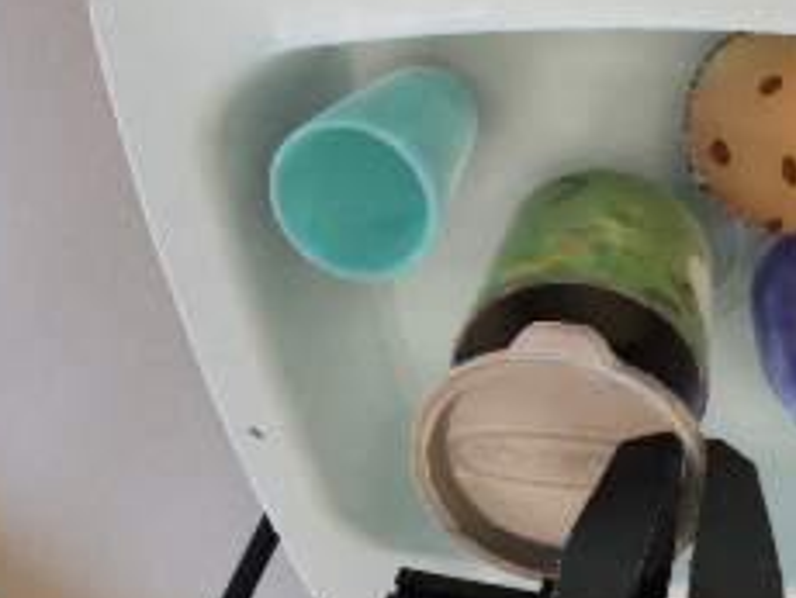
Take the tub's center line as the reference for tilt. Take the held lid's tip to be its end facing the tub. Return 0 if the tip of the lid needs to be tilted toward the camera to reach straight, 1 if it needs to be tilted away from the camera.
0
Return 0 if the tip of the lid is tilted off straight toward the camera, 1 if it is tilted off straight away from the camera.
1
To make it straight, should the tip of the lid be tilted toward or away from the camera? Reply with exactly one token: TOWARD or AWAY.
TOWARD
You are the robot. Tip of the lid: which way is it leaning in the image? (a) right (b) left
a
